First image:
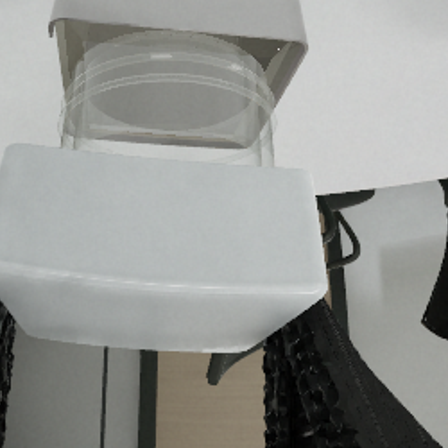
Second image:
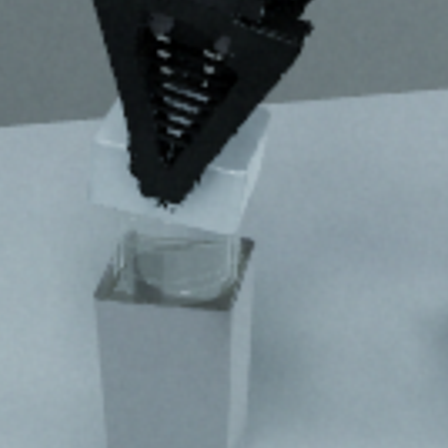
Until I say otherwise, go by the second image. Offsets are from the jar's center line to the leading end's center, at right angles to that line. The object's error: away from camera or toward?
Away from the camera.

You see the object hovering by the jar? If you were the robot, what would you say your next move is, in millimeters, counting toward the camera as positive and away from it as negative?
+3.4 mm

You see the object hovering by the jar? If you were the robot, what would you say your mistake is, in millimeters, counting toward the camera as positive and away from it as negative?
-3.4 mm

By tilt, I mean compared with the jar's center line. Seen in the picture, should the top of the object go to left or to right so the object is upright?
left

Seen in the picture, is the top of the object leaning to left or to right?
right

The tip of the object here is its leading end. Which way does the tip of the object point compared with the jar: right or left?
Left
